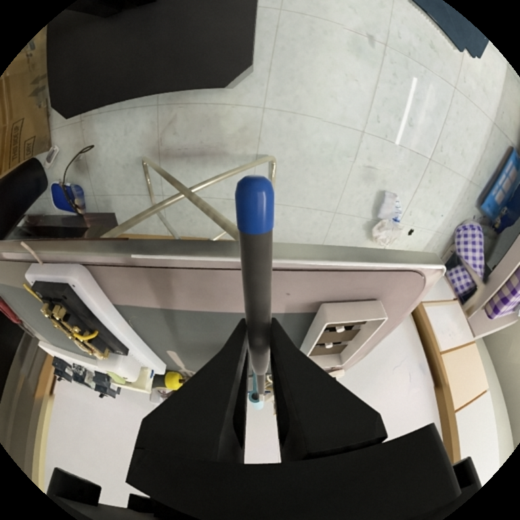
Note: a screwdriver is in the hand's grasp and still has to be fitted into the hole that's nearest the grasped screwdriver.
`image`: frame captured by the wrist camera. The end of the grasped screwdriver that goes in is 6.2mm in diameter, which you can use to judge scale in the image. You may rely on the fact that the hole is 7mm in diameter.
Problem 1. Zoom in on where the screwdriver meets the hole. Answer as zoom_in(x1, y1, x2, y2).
zoom_in(230, 360, 330, 460)
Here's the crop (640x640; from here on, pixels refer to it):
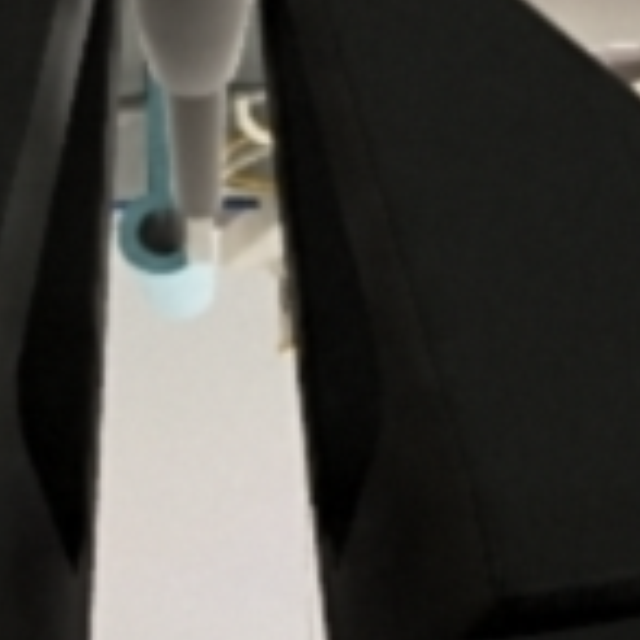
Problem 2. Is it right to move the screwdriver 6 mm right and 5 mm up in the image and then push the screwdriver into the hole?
No. That move goes the wrong way. Tilt the screwdriver's tail end 8° down in the image, pivoting on its leading end. Shift the screwdriver 6 mm left and 5 mm up in the image. Then guide it straight in.
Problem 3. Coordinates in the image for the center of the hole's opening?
(161, 232)
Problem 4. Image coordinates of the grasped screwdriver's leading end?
(200, 262)
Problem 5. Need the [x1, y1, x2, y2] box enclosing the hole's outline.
[137, 210, 185, 254]
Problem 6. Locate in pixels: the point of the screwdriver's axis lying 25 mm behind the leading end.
(198, 208)
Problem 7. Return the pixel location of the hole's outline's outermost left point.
(137, 232)
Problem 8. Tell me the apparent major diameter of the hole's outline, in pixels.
48
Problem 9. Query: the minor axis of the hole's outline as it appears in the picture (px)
44
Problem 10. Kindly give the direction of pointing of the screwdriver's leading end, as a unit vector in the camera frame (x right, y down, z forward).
[0.02, 0.81, 0.59]
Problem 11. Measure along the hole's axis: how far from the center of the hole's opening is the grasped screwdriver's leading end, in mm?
Hard to tell from nearly end-on: about 0 to 14 mm. A side view would settle it.
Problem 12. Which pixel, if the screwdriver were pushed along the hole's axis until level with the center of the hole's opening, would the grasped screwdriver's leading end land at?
(201, 265)
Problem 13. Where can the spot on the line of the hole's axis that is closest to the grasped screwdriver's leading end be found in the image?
(160, 228)
